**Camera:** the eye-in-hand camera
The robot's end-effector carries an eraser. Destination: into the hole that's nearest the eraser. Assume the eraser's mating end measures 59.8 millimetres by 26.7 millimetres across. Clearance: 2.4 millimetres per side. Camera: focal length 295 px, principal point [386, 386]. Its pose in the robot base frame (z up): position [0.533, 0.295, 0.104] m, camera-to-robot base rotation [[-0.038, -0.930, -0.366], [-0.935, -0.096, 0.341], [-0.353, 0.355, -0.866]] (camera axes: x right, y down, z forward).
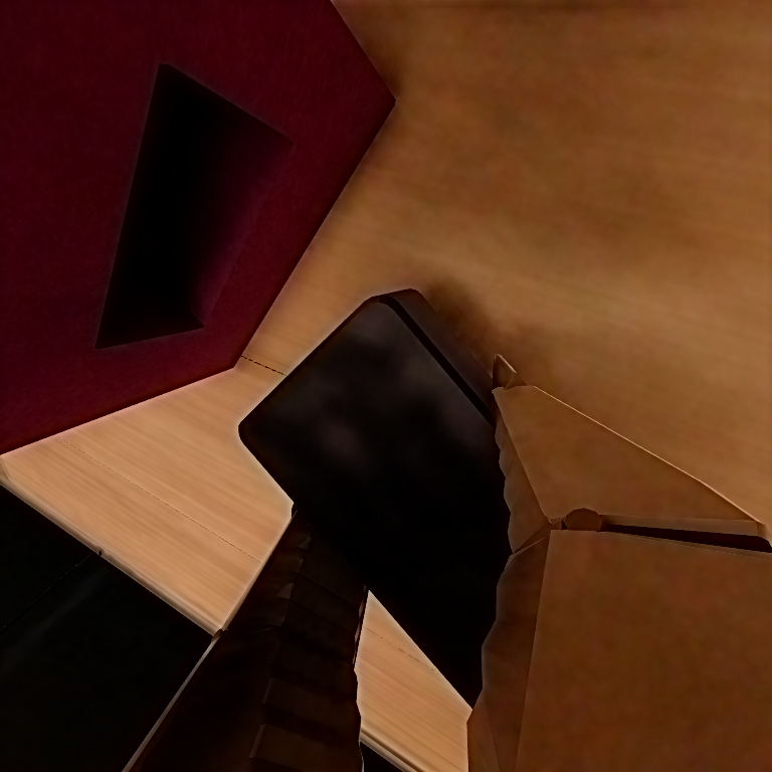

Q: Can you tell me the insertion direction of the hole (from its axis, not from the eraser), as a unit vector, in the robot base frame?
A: [0.71, 0.71, 0.00]
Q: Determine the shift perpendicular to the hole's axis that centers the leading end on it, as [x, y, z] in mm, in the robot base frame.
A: [-0.2, 0.2, 7.0]
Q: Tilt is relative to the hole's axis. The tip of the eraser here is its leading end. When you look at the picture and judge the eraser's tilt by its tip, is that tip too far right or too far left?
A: The tip is too far right.
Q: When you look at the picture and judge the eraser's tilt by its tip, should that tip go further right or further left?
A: The tip should go further left.
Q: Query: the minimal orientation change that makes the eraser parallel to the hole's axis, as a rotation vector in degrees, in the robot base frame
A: [-1, 1, 5]
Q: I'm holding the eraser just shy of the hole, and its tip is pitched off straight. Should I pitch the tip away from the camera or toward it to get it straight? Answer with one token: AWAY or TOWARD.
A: AWAY
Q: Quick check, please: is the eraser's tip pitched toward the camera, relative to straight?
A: Yes
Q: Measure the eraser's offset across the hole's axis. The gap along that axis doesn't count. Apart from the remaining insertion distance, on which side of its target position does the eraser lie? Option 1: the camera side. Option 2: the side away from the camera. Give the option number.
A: 2
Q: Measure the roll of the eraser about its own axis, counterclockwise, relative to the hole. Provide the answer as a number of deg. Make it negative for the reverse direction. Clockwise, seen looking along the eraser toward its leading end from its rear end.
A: -1
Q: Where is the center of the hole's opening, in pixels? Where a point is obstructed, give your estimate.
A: [191, 248]
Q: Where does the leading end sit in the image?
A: [318, 357]
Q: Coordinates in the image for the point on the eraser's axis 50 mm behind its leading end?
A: [434, 495]
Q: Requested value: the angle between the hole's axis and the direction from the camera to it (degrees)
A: 53°
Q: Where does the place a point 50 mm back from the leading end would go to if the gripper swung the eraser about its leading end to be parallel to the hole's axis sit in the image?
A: [446, 491]
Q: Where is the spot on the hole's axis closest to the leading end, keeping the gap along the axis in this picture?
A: [302, 365]
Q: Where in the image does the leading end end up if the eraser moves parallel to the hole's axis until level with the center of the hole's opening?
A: [215, 249]
